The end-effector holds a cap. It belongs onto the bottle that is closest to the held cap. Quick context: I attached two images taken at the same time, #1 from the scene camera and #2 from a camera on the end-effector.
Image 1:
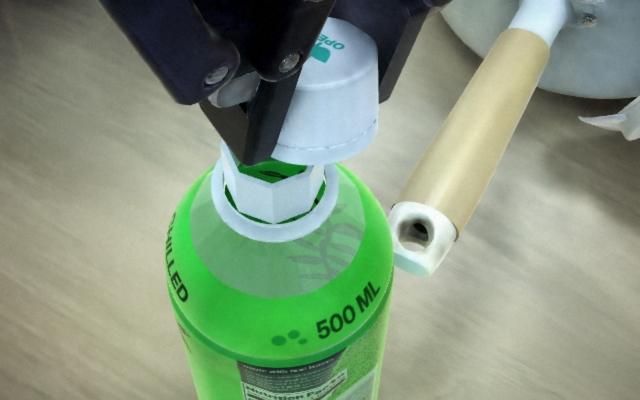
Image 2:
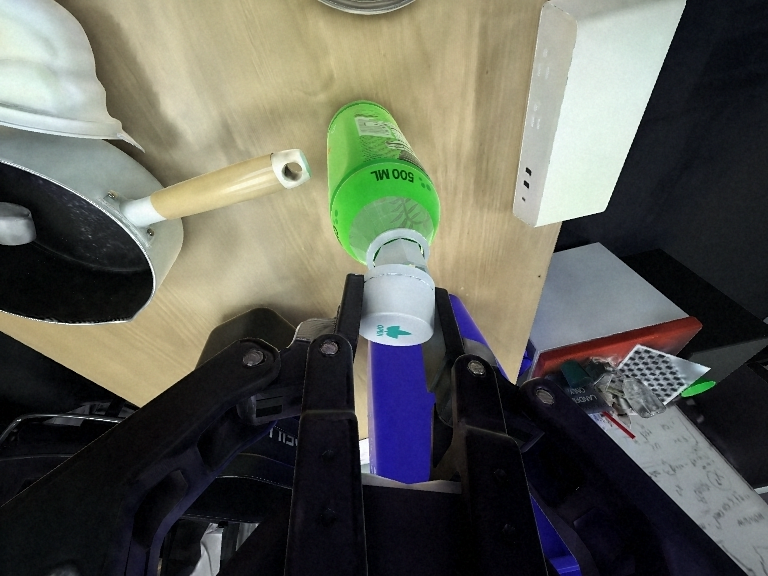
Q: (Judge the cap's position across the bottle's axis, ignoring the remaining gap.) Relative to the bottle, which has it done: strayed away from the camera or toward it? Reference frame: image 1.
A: toward
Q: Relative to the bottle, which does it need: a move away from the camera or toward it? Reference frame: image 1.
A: away
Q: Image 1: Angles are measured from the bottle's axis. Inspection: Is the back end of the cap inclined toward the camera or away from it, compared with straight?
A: The back end is inclined 21° away from the camera.
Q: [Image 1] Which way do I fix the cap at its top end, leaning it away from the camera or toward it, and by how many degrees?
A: Toward the camera, 21°
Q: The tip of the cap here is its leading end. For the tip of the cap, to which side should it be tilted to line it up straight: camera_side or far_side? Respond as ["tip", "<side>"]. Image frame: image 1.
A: ["tip", "far_side"]
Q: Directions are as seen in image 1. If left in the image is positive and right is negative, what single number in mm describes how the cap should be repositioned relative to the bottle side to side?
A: +9.5 mm
